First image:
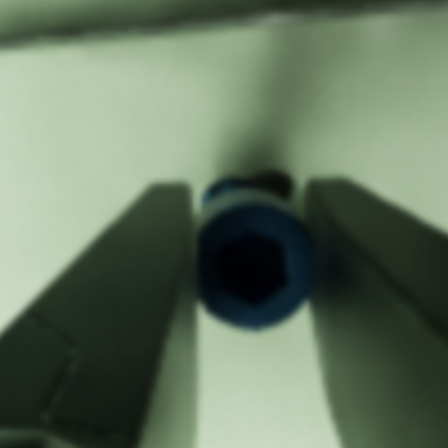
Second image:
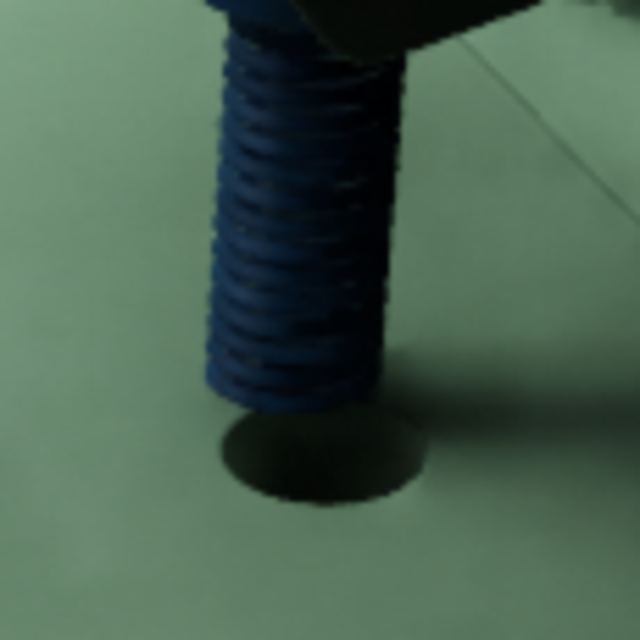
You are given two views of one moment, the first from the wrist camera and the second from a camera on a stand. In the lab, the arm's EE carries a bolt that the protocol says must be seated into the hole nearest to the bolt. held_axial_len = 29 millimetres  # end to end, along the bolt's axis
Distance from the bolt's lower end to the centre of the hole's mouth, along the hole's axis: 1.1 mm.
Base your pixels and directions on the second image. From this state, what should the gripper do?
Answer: Move the bolt 1.5 mm to the right and 4.9 mm nearer to the camera. Then guide it straight in.
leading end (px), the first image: (232, 208)
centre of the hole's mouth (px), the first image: (272, 206)
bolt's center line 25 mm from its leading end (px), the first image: (249, 259)
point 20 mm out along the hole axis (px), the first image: (292, 250)
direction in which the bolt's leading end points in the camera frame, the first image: [-0.03, -0.07, 1.00]
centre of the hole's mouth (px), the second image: (324, 449)
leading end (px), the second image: (292, 372)
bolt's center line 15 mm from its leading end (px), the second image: (310, 82)
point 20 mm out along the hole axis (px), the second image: (336, 57)
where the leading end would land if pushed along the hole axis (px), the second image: (292, 394)
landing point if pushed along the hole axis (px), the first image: (231, 206)
